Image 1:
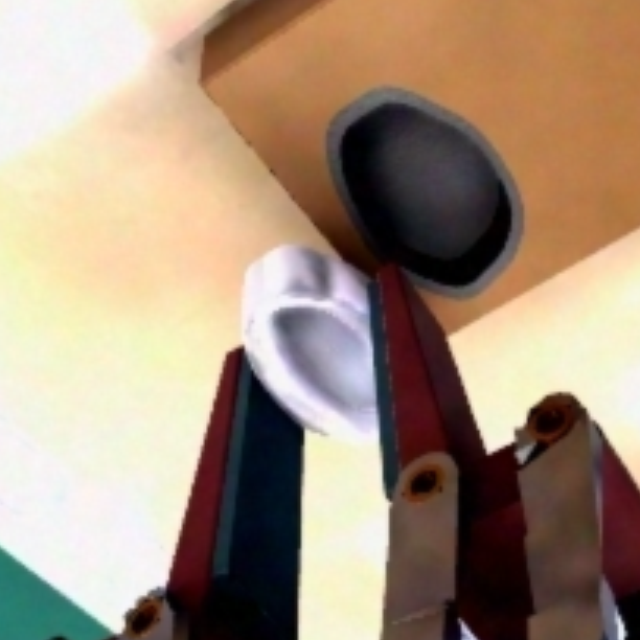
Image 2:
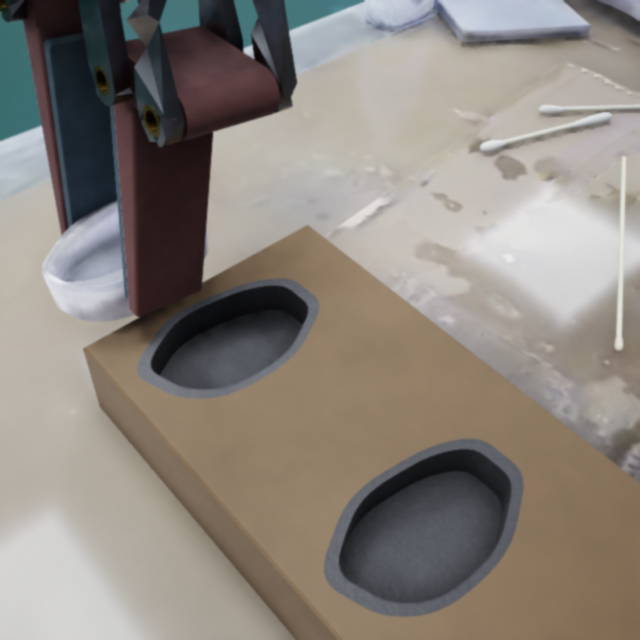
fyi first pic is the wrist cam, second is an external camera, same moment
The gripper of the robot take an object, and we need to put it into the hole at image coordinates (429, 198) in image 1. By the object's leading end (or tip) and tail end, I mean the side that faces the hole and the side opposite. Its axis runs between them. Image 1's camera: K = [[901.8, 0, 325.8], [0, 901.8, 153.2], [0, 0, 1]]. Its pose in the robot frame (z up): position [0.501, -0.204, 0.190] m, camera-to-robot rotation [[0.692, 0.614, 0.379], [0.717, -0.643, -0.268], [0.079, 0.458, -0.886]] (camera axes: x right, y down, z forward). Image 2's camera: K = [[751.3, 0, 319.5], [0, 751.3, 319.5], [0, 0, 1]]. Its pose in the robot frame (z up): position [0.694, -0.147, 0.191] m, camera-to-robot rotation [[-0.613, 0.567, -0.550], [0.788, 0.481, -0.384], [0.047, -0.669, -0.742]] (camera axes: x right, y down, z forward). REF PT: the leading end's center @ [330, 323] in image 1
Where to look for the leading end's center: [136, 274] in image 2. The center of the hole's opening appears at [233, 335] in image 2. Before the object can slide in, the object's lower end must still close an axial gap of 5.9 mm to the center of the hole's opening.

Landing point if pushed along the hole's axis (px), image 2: [138, 288]
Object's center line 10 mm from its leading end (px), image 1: [334, 355]
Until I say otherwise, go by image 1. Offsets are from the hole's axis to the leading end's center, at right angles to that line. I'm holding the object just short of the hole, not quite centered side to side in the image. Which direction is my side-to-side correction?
Rightward.
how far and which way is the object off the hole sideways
26.6 mm left
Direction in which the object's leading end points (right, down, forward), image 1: [-0.09, -0.50, 0.86]
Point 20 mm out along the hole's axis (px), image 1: [448, 251]
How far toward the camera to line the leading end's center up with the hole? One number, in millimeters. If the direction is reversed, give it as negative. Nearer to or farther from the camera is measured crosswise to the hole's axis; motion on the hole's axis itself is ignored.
+21.6
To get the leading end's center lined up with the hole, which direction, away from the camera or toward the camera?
Toward
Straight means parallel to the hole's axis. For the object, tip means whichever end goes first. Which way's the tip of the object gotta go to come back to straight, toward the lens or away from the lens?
Away
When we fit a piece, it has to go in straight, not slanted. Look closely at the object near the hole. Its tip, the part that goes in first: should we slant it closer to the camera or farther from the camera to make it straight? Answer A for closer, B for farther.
B
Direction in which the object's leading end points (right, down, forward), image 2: [0.00, 0.66, 0.75]
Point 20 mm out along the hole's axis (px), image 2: [230, 286]
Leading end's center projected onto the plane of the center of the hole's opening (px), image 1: [328, 306]
